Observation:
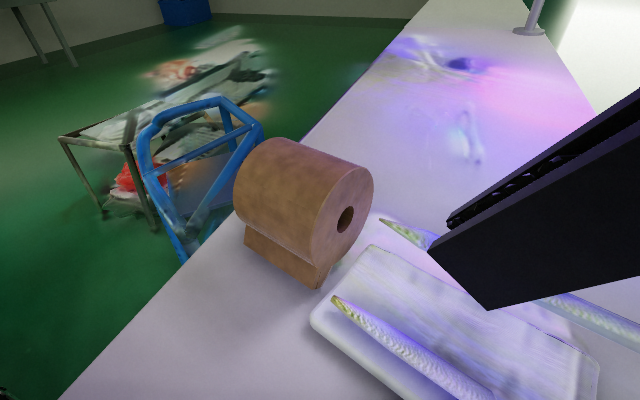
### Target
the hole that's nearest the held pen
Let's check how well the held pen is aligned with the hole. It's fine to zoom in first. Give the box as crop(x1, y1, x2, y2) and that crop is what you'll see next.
crop(280, 130, 430, 280)
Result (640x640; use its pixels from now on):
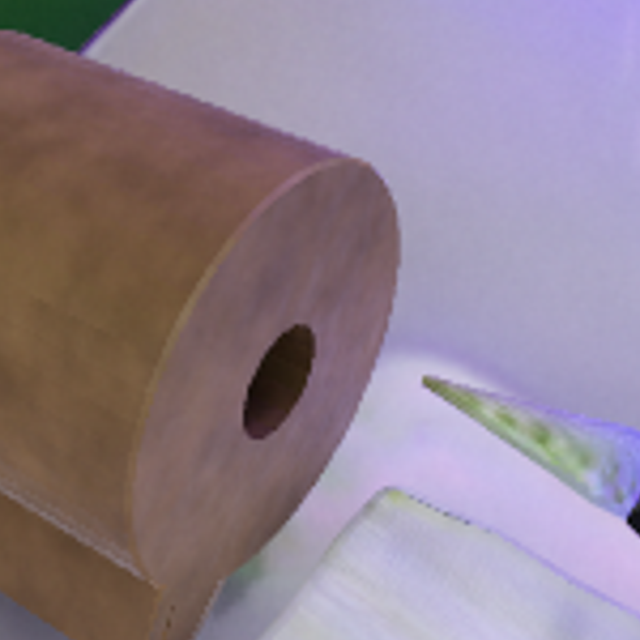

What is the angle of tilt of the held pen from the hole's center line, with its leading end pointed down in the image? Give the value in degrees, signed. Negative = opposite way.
-0.2

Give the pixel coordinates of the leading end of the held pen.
(423, 379)

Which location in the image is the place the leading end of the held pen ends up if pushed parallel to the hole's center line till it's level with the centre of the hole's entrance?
(315, 330)

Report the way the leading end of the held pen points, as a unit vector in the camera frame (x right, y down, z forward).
[-0.79, -0.38, 0.47]

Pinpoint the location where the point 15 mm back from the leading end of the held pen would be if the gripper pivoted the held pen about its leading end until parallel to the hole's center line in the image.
(560, 441)

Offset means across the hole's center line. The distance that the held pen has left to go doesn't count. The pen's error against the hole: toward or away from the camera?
Away

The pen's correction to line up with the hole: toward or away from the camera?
Toward

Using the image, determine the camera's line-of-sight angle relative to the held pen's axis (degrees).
73.0

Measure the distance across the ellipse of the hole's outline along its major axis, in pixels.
125

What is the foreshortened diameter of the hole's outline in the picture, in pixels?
51

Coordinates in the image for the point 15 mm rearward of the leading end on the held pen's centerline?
(560, 442)

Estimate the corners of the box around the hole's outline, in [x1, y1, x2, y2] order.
[243, 324, 314, 439]

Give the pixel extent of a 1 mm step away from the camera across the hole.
3.9
